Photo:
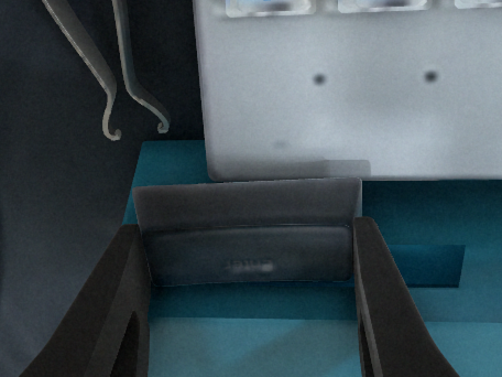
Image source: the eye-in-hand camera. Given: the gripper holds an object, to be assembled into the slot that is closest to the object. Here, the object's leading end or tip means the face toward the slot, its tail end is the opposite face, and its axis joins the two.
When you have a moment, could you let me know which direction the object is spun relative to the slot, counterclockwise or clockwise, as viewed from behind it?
Counterclockwise

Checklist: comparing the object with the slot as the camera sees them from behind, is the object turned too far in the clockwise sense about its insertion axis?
No

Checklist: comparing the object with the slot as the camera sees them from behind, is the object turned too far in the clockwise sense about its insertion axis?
No

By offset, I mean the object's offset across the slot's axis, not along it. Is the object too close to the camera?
Yes.

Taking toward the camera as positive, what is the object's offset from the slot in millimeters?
2.2 mm

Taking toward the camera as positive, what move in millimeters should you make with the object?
-2.2 mm

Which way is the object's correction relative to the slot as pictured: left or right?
Right

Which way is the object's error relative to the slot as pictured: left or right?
Left

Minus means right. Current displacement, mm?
18.5 mm
